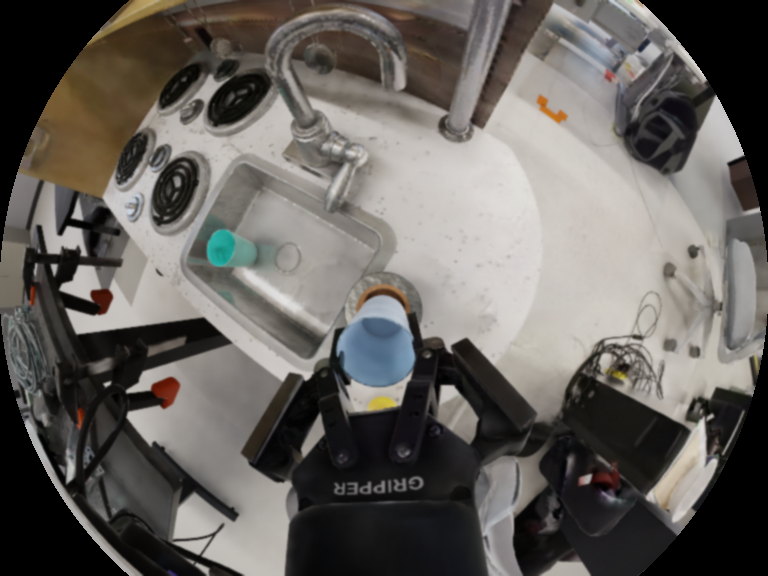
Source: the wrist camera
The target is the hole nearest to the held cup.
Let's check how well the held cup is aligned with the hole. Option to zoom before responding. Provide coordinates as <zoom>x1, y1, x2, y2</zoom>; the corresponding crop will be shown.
<zoom>310, 270, 440, 400</zoom>
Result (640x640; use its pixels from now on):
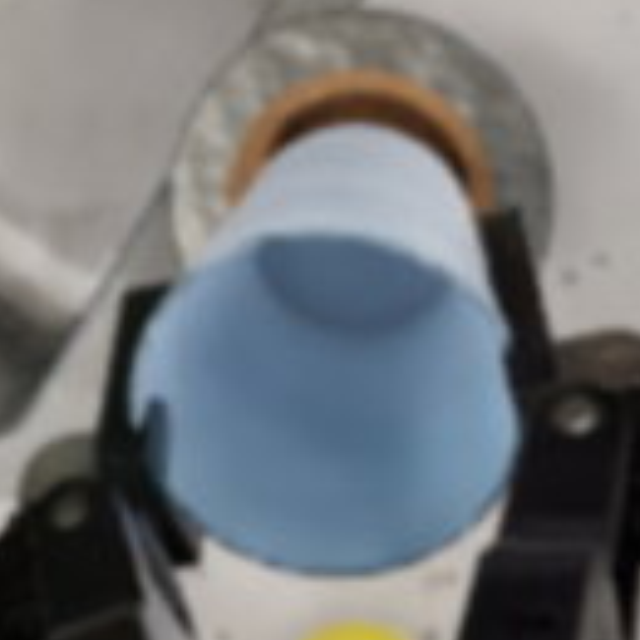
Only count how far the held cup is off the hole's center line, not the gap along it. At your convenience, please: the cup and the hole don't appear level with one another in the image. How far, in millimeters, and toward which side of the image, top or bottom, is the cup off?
Toward the bottom, 4 mm
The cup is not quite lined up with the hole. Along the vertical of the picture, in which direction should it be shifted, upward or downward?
Upward
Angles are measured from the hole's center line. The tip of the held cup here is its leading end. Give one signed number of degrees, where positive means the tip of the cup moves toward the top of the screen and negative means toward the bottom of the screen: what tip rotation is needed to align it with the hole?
-14
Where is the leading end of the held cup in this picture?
(357, 231)
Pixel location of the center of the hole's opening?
(359, 202)
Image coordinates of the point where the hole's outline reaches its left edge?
(248, 201)
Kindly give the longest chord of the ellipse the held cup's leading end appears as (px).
226 px
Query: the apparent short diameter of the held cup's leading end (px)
210 px
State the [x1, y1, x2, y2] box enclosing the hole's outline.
[248, 90, 471, 312]
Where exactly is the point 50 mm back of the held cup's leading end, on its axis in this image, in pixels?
(336, 358)
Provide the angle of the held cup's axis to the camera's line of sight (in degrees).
20°
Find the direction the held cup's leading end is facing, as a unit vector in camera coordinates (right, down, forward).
[0.05, -0.23, 0.97]
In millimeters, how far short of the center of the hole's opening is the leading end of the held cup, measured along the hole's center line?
Hard to tell from nearly end-on: about 10 to 35 mm. A side view would settle it.
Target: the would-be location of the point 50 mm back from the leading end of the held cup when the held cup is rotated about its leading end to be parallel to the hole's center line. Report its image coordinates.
(335, 266)
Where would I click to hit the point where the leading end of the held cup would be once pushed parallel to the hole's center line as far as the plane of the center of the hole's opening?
(363, 222)
